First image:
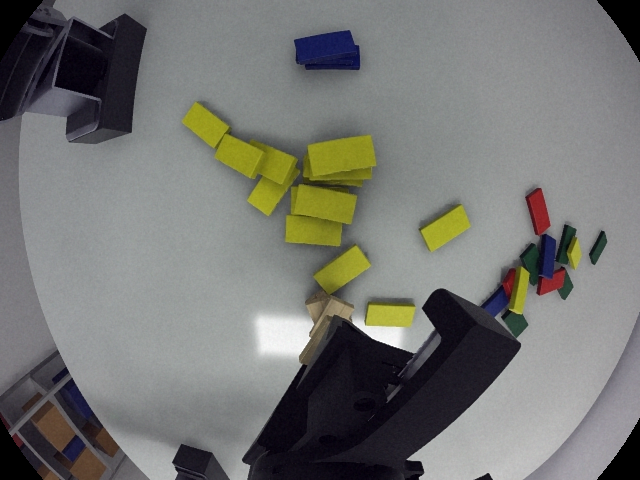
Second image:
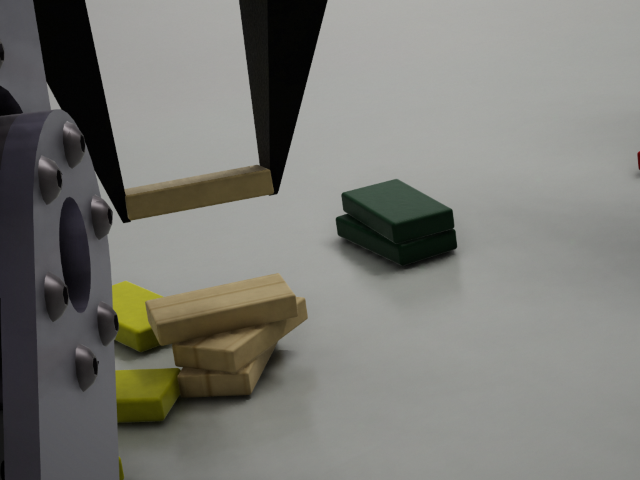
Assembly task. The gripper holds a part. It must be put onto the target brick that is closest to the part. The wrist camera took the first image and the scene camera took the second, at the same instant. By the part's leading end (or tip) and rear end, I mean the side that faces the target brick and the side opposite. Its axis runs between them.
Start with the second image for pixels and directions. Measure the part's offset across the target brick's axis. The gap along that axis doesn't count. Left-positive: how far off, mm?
2 mm

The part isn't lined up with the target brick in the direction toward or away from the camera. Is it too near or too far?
Too near

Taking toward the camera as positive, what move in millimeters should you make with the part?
-6 mm

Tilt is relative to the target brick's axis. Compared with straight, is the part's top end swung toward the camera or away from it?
The top end is swung away from the camera.
